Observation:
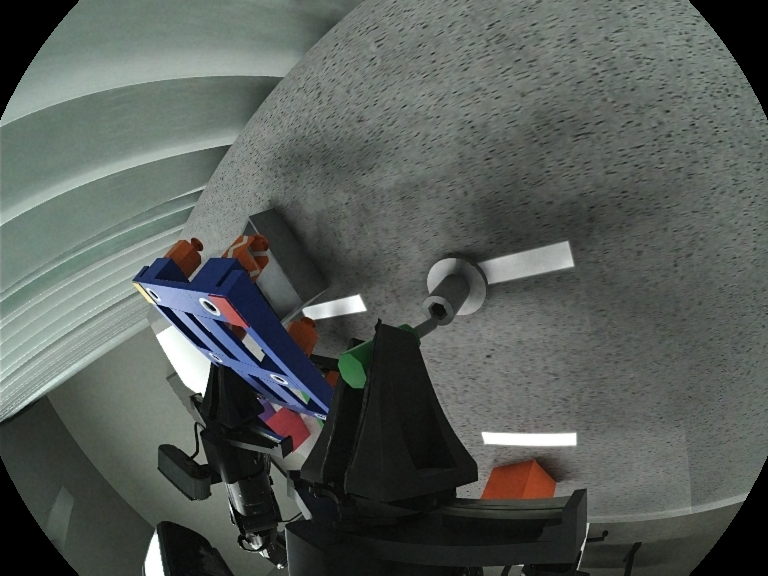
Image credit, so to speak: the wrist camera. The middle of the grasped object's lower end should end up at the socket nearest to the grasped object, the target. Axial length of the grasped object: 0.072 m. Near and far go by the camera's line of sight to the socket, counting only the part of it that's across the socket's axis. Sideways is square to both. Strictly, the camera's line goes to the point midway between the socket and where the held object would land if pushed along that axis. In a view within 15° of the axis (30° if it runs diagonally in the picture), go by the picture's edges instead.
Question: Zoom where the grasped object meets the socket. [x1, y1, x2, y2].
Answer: [380, 270, 480, 370]
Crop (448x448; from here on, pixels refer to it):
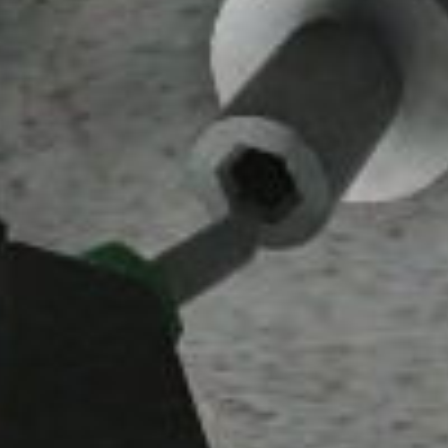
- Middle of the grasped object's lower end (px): [257, 227]
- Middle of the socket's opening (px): [258, 184]
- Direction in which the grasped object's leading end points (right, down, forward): [0.63, -0.21, 0.75]
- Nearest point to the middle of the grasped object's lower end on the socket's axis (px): [230, 219]
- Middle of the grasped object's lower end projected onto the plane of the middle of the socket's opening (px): [284, 191]
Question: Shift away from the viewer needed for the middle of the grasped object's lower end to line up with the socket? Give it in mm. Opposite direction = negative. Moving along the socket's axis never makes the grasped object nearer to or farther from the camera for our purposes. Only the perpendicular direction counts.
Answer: +1.8
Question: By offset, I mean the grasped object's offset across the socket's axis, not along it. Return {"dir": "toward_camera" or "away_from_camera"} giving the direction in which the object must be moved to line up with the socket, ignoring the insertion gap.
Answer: {"dir": "away_from_camera"}
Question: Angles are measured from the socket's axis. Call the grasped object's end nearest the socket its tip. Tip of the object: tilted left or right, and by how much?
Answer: Right by 12°
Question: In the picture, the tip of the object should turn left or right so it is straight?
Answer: left
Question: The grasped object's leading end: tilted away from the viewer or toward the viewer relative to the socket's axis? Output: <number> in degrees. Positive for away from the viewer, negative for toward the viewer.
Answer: +7
